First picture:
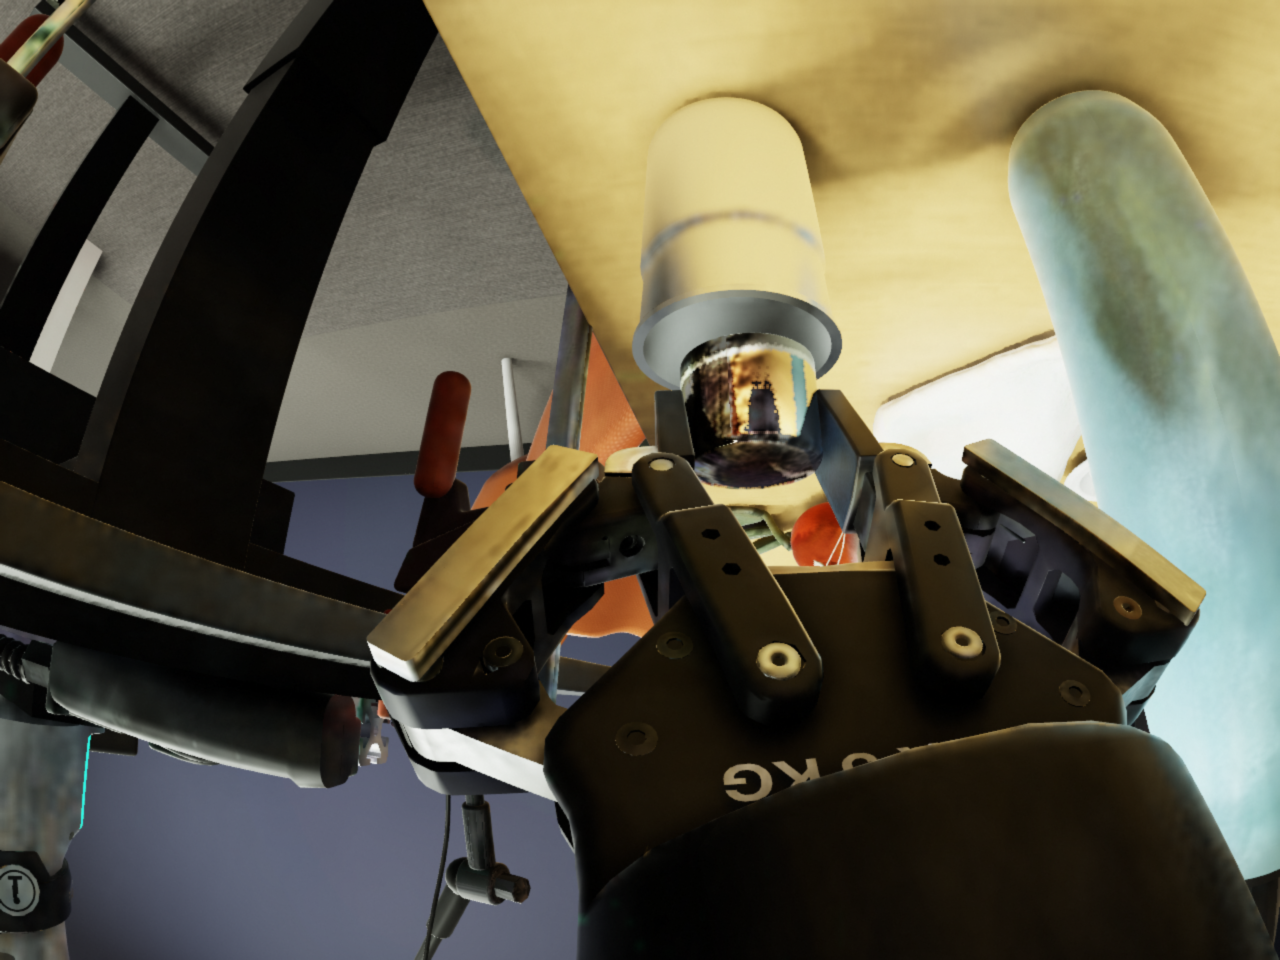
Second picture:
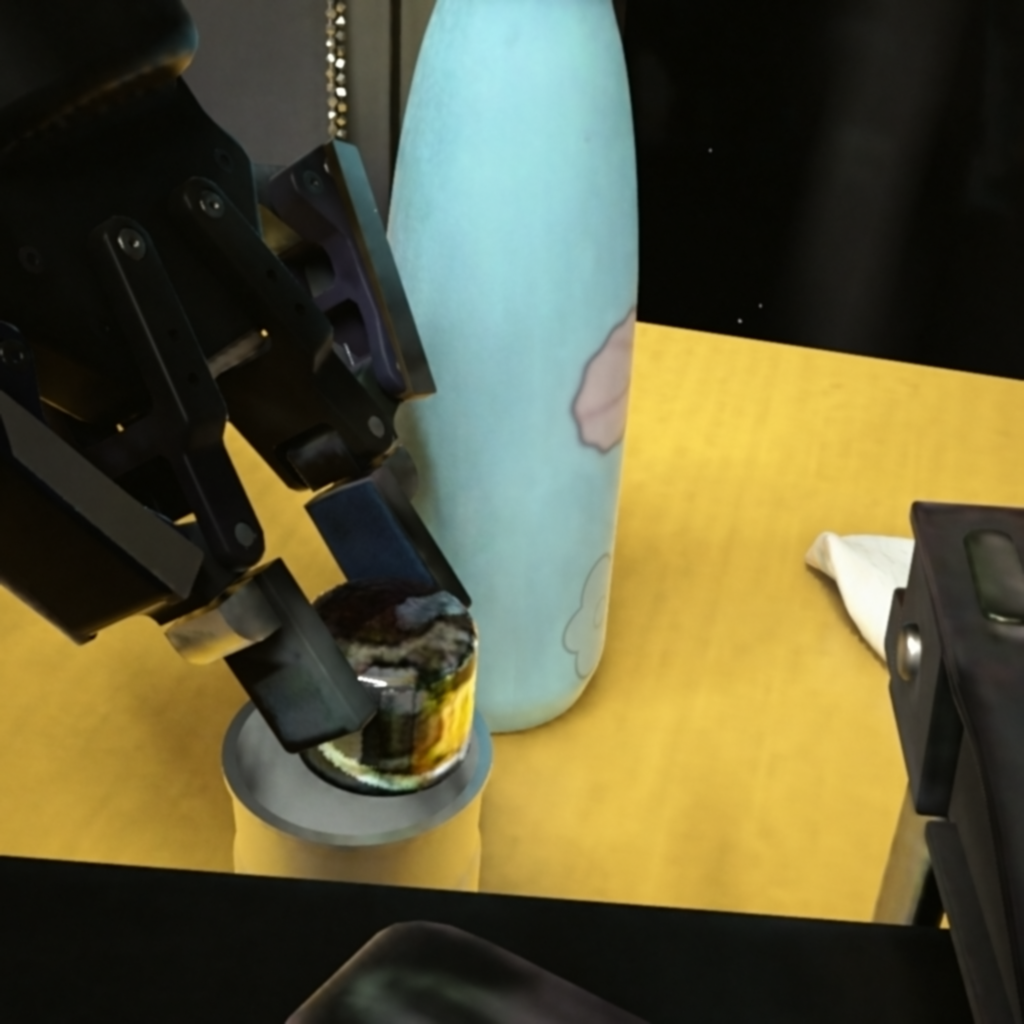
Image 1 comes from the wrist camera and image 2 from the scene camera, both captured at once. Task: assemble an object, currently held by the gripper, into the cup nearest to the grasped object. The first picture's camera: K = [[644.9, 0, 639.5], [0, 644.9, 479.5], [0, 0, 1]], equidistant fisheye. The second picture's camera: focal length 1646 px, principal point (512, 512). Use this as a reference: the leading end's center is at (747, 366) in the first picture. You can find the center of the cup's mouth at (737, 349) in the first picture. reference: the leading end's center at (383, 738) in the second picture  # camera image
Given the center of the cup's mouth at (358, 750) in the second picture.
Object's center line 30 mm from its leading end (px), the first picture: (752, 466)
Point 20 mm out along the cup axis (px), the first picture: (739, 415)
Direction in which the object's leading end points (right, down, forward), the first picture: [0.02, -0.94, 0.34]
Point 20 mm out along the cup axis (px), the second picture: (357, 678)
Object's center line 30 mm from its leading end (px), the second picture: (384, 627)
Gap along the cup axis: 3 mm
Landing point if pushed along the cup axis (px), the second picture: (383, 748)
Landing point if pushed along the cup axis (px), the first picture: (746, 358)
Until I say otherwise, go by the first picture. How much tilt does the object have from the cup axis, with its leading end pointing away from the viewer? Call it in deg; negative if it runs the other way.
0
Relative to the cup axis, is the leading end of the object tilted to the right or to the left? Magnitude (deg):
Left, 1°
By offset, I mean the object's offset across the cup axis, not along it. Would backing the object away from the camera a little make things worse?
Yes
